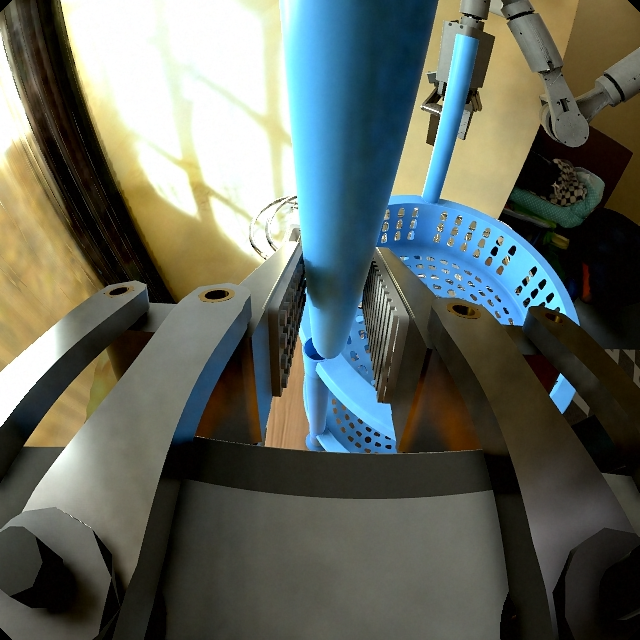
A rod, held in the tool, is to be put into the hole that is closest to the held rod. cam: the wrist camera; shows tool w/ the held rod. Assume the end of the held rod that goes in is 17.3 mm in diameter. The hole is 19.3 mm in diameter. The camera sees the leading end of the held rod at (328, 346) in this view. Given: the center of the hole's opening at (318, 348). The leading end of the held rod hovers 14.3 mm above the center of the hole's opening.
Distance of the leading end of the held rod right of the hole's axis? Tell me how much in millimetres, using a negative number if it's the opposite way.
7.3
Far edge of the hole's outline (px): (318, 336)
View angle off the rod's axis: 14.5°
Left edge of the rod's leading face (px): (316, 346)

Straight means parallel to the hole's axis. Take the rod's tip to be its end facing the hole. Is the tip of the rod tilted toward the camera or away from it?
away

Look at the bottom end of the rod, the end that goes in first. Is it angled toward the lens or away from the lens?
away
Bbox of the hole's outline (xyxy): [304, 336, 331, 360]
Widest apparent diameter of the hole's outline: 27 px
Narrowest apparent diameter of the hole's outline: 24 px

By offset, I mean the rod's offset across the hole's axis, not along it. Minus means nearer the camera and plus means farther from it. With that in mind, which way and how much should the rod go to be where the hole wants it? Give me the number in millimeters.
+6.5 mm

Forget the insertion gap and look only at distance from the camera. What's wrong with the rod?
Too close to the camera.
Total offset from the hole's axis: 9.8 mm
